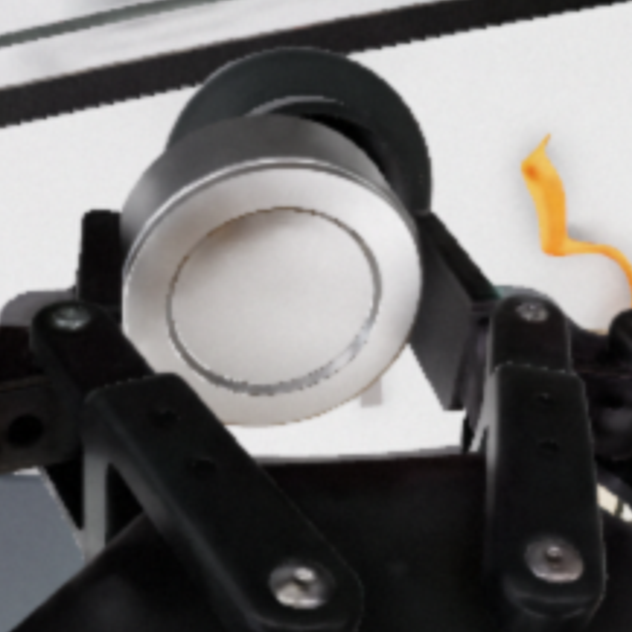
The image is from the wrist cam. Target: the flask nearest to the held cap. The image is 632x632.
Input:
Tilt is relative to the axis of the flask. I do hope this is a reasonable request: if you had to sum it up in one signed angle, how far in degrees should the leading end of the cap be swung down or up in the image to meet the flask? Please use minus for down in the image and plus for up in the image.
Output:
-16°
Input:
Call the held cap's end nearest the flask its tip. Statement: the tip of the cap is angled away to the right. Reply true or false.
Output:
false
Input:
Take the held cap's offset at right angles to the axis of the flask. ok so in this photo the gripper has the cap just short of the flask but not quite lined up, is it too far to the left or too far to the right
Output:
too far to the left
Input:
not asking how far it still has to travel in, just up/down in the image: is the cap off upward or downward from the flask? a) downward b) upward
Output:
a
